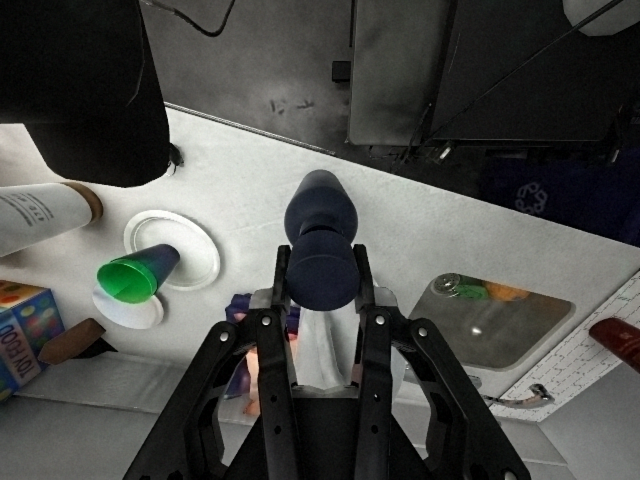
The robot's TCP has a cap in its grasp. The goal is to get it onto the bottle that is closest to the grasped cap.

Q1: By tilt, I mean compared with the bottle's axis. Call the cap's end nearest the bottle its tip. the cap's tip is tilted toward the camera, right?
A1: yes
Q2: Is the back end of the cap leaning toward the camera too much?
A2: No
